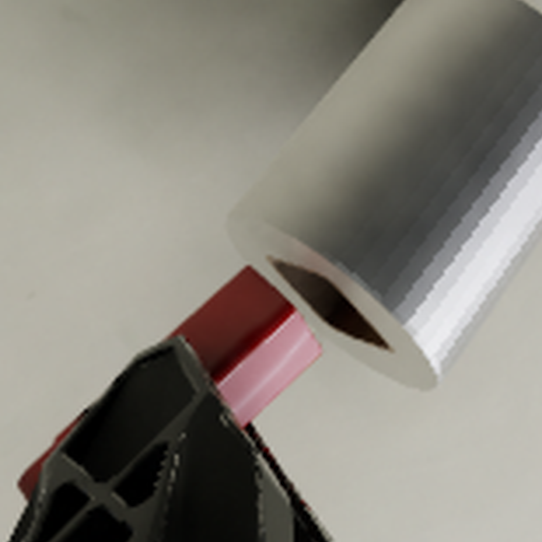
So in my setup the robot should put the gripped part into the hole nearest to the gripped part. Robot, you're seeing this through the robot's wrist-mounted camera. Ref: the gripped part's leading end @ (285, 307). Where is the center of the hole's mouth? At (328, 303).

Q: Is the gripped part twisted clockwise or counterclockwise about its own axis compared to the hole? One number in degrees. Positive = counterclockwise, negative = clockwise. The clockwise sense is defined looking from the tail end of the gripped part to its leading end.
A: -17
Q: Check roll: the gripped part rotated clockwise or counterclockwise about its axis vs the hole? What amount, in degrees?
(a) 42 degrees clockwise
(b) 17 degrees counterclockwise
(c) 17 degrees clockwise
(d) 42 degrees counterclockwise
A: c
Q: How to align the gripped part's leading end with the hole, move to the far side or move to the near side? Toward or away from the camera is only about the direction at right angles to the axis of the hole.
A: Far side
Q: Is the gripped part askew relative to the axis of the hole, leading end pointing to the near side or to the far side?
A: Near side
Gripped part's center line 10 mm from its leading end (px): (221, 366)
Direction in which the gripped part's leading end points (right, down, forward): [0.72, -0.60, 0.35]
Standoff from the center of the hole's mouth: 5 mm
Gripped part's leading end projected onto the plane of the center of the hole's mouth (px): (310, 275)
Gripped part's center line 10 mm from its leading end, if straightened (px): (232, 375)
